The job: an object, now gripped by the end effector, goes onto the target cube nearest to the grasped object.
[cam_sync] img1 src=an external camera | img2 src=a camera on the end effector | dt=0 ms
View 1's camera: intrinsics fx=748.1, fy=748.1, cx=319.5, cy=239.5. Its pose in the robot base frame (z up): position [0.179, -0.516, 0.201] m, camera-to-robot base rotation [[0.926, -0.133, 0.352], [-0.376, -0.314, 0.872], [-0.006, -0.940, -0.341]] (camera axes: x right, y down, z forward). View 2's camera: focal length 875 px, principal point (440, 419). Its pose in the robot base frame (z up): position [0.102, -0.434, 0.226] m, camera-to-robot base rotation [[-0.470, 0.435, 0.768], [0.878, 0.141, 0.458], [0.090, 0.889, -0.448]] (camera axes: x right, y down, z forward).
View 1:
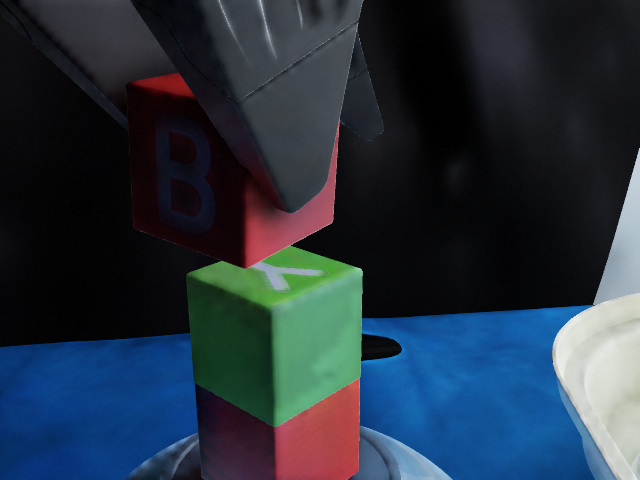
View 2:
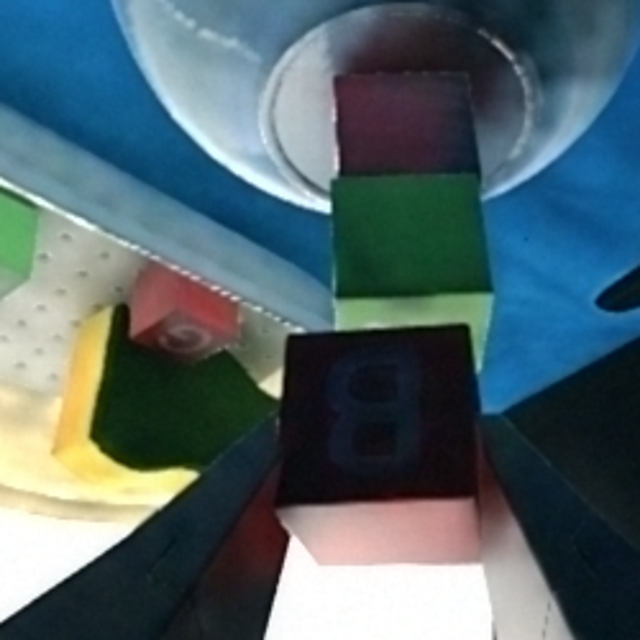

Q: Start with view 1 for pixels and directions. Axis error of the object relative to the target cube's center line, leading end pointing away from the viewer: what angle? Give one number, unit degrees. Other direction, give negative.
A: 4
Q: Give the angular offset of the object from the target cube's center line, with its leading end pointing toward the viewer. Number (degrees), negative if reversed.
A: -4
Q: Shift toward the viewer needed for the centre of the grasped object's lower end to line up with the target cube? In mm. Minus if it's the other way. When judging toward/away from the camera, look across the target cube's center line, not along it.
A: -14.4
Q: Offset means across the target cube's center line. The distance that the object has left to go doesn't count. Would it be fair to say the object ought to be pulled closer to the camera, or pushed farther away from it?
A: pushed
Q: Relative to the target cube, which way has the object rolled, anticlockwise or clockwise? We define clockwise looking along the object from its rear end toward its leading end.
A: Anticlockwise
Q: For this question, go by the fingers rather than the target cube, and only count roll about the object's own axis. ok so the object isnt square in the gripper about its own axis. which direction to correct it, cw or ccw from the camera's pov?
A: cw
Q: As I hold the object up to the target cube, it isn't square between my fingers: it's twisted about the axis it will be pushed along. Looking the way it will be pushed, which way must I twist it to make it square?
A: Clockwise
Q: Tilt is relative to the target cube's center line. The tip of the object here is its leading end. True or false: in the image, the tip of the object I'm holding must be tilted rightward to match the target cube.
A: True
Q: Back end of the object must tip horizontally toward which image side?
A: Left
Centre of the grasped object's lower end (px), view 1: (235, 226)
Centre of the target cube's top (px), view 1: (274, 270)
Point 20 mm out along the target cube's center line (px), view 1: (272, 187)
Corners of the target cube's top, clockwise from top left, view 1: (184, 272), (276, 240), (364, 268), (272, 309)
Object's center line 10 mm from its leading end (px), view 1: (236, 180)
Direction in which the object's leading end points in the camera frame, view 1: [-0.05, 0.91, 0.40]
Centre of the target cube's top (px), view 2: (412, 341)
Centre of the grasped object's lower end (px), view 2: (391, 373)
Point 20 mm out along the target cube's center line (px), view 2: (421, 433)
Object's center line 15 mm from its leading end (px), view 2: (389, 453)
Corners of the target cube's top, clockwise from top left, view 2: (332, 301), (495, 293), (480, 375), (341, 383)
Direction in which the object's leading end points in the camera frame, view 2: [0.00, -0.89, 0.46]
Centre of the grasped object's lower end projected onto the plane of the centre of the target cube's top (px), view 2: (385, 296)
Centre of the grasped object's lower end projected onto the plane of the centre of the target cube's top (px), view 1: (239, 297)
